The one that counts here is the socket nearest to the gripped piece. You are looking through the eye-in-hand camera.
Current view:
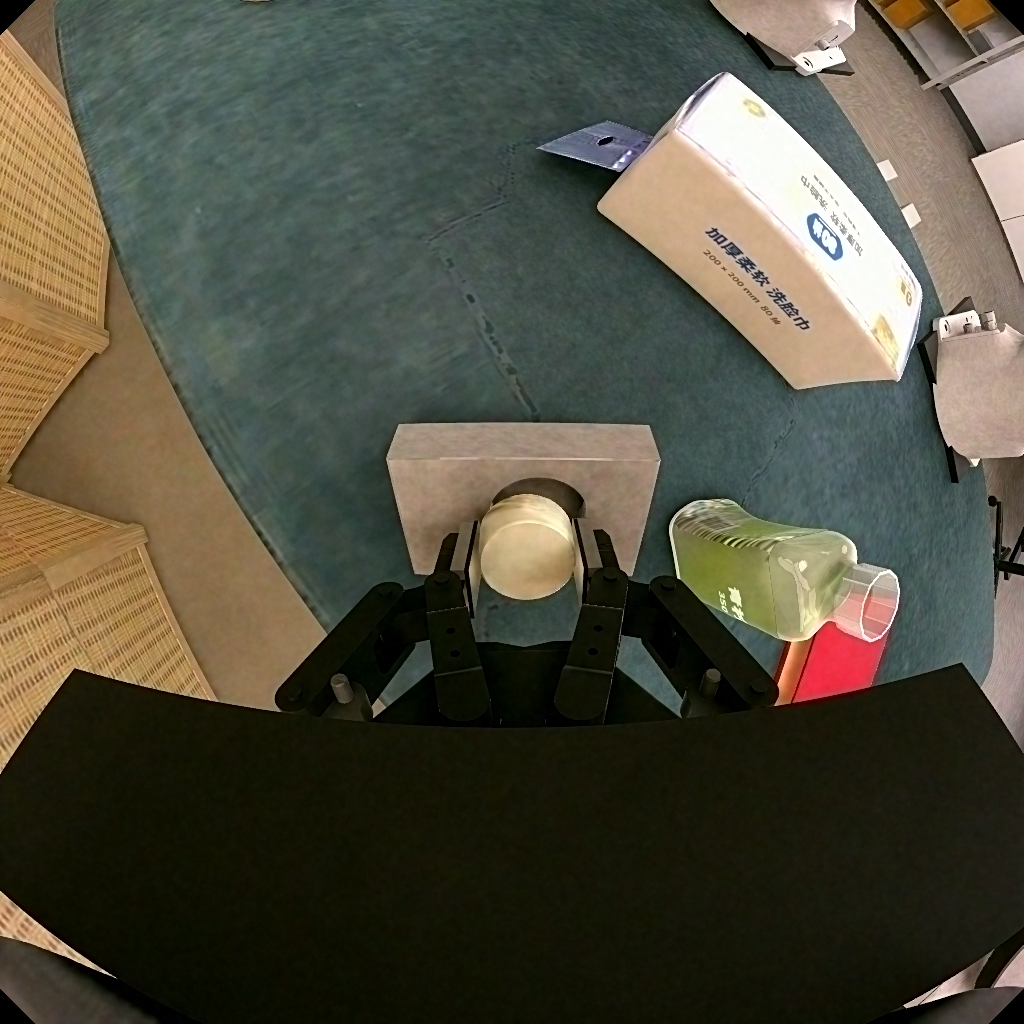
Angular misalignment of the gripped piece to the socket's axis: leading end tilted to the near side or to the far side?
Far side
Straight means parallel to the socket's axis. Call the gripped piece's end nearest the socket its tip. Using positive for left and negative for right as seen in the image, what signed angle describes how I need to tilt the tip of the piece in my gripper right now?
-2.6°
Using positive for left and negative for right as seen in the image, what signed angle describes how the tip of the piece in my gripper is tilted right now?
2.6°
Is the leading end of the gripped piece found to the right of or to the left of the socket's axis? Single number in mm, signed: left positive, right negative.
5.2
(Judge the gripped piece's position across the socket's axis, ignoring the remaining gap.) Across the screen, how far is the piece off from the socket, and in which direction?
5.2 mm to the left
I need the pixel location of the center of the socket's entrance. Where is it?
(538, 515)
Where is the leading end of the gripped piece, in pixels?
(525, 535)
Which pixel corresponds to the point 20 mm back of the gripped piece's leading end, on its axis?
(527, 563)
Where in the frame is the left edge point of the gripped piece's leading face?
(479, 536)
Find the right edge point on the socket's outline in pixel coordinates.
(586, 515)
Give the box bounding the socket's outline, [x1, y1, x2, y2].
[489, 477, 586, 547]
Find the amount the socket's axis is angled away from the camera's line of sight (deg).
44.3°
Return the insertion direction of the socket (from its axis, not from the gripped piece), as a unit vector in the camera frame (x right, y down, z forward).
[0.03, -0.69, 0.72]
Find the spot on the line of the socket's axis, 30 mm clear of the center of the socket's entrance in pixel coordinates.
(538, 568)
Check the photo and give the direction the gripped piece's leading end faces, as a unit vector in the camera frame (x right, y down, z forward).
[-0.01, -0.48, 0.87]
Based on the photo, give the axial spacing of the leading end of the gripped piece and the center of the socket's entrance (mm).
12.1 mm
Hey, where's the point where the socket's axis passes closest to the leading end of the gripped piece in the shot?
(538, 535)
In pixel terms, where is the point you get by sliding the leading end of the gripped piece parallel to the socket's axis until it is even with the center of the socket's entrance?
(526, 515)
